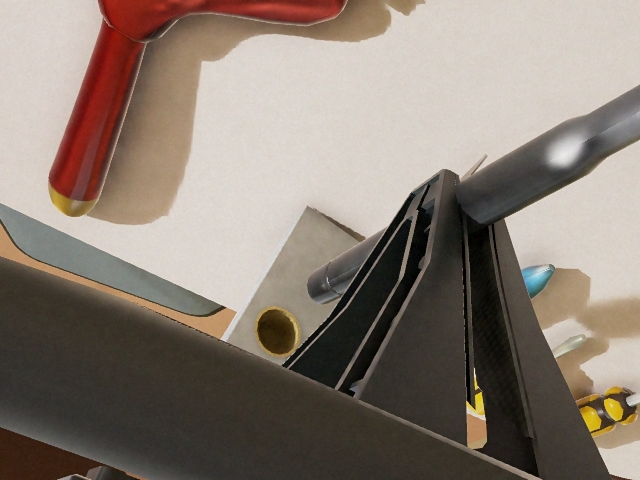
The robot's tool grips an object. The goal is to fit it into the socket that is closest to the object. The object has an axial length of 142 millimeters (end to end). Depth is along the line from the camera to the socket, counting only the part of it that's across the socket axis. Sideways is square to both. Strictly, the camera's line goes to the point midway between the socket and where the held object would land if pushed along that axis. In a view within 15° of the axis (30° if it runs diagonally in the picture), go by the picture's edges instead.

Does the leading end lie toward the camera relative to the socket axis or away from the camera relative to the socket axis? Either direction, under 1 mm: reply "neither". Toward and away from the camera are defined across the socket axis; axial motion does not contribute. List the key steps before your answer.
Leading end at (320, 287), socket at (277, 331)
Gap along the axis ≈ 28.8 mm
Pushed straight in, it lands at (281, 324)
Its miss has a component of 7.2 px away from the camera
Scale that way ≈ 2.54 px/mm
Offset = 7.2 / 2.54 = 2.8 mm
Final answer: Away

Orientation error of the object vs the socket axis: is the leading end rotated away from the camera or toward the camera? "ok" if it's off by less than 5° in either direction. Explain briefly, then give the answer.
If it were straight, the object would be seen about 39° from end-on
It's seen about 30° from end-on
Its back end leans 39 - 30 = 9° toward the camera, so its leading end points away from the camera
Final answer: Away

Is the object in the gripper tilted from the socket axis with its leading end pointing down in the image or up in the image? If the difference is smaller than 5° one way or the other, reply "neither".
Up
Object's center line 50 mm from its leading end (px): (415, 236)
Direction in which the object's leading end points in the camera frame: [-0.44, 0.30, 0.85]
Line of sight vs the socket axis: 34°
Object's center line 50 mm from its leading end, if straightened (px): (415, 197)
